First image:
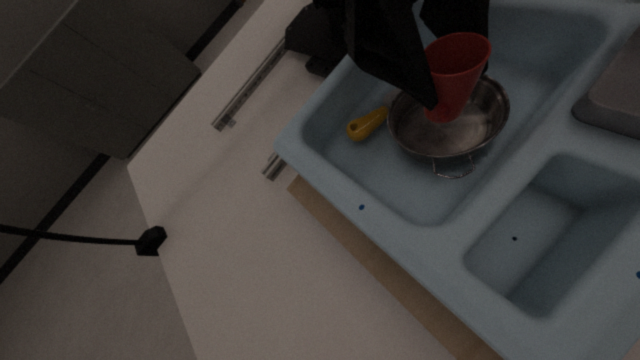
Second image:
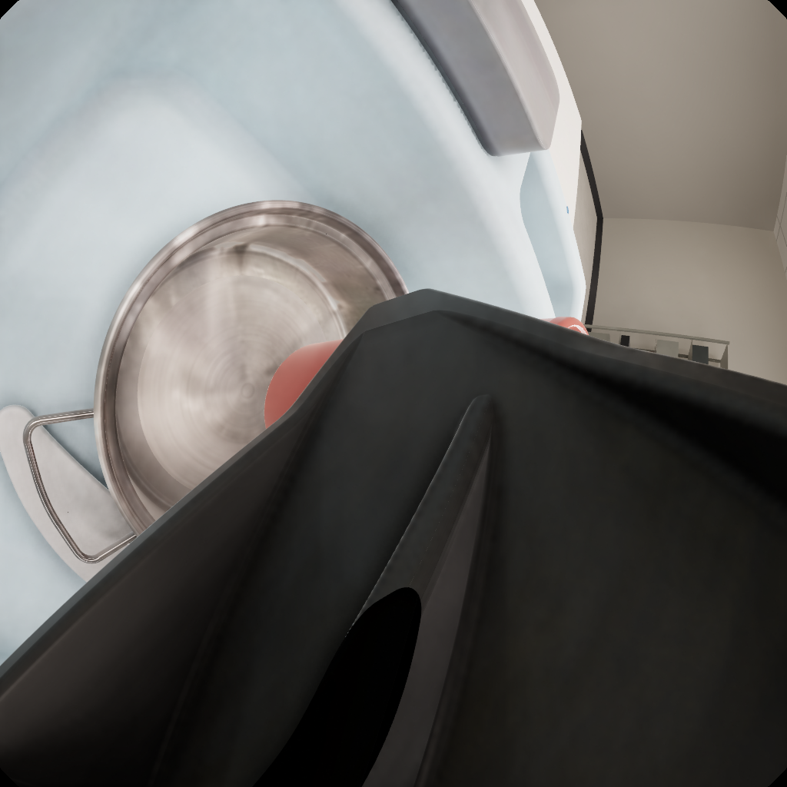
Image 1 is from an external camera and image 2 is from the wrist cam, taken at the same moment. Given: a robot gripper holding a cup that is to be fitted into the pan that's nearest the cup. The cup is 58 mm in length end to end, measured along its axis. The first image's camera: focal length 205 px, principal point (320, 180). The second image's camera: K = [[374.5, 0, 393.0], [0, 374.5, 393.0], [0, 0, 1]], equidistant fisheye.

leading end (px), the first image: (442, 110)
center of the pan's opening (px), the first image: (441, 110)
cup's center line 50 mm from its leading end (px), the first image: (451, 63)
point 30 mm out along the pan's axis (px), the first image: (444, 87)
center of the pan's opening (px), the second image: (305, 409)
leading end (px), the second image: (318, 407)
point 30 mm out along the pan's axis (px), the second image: (403, 435)
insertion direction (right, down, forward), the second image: [-0.77, -0.14, 0.62]
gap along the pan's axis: 2.9 mm
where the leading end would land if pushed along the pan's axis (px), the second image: (311, 405)
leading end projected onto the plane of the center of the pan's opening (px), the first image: (442, 112)

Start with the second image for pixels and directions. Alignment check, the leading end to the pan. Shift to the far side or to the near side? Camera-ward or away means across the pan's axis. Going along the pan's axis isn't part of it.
near side

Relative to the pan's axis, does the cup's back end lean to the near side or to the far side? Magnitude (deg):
near side, 3°
